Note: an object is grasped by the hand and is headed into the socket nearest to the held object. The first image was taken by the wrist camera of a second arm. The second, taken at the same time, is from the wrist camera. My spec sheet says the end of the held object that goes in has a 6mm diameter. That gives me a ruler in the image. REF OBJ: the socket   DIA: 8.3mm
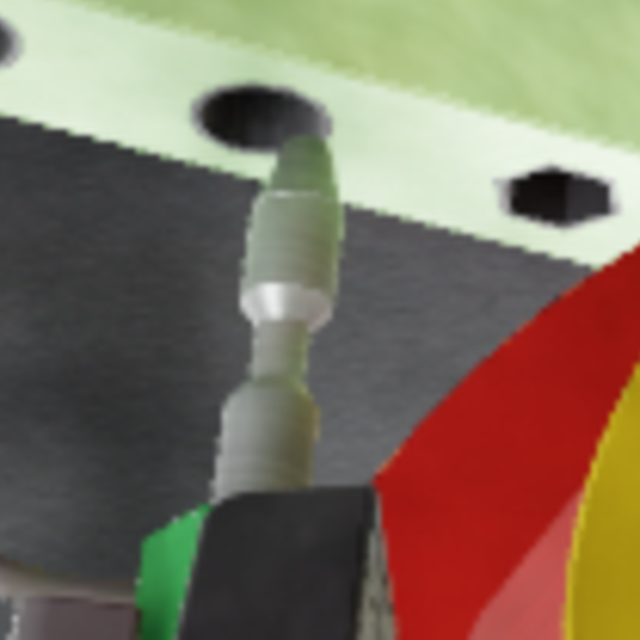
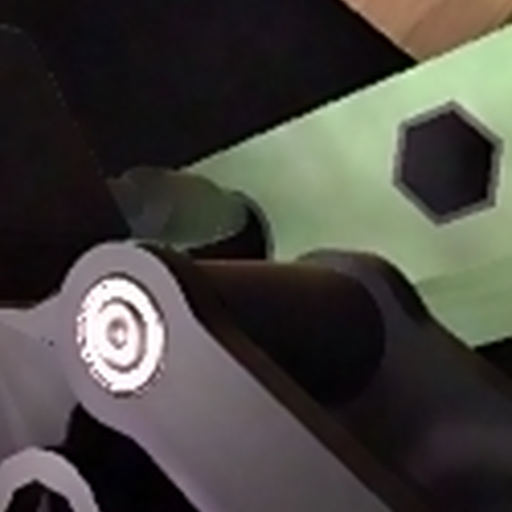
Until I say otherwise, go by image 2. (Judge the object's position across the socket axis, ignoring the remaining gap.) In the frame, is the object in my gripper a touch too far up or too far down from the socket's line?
up

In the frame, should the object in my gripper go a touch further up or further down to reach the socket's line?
down

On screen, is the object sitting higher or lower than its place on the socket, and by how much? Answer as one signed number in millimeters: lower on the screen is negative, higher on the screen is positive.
+3 mm

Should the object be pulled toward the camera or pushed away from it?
pushed
